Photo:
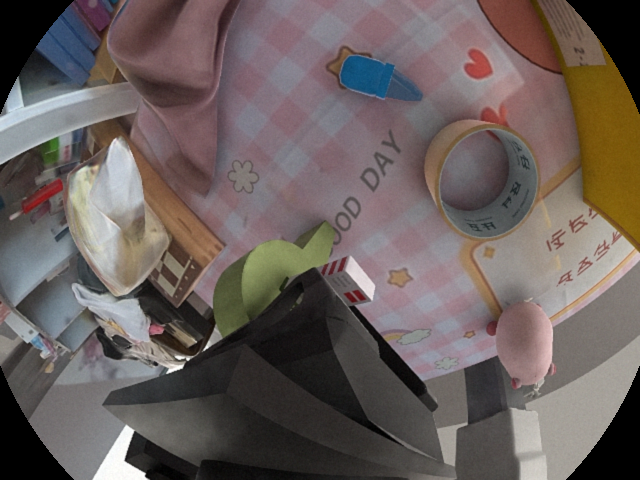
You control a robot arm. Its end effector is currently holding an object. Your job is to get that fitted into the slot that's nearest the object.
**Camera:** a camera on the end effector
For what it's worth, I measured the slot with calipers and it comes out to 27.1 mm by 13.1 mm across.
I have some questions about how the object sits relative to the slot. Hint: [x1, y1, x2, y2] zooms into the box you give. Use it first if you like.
[230, 230, 370, 370]
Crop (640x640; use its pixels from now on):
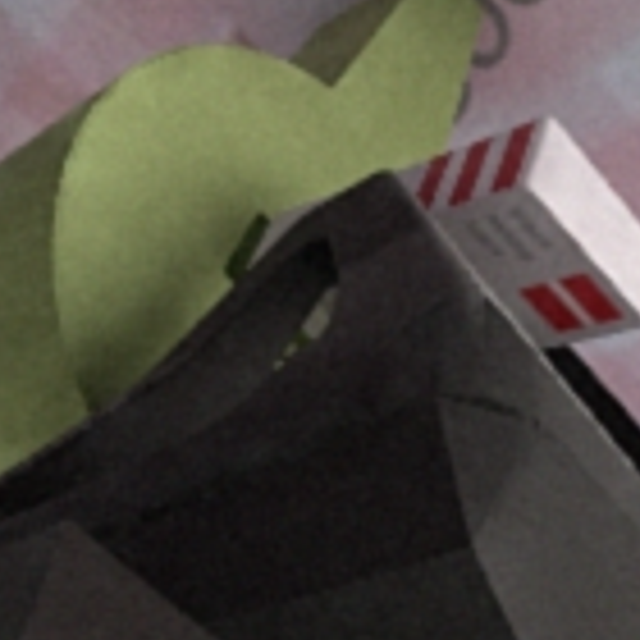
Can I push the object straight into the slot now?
Not yet. Tilt the object's back end 5 degrees up in the image and 6 degrees away from the camera, pivoting on its leading end. Roll it 5 degrees clockwise, as seen from its back end. Then guide it straight in.
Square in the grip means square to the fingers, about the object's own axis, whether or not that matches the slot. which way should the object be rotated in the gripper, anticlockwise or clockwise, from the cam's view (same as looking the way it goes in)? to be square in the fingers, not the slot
clockwise
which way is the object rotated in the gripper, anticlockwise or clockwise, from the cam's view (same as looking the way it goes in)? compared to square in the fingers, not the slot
anticlockwise
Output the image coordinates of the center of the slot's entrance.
[306, 307]
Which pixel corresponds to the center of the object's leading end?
[318, 302]
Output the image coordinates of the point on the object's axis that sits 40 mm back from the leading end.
[559, 235]
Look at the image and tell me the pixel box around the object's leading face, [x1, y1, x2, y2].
[239, 213, 389, 387]
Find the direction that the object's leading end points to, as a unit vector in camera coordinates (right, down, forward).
[-0.73, 0.33, 0.60]
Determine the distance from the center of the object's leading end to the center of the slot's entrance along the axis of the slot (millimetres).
3 mm
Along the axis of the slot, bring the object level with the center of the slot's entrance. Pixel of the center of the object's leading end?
[304, 307]
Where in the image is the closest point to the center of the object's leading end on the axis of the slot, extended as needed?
[320, 301]
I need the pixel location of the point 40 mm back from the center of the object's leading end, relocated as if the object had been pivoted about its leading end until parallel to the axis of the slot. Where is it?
[563, 198]
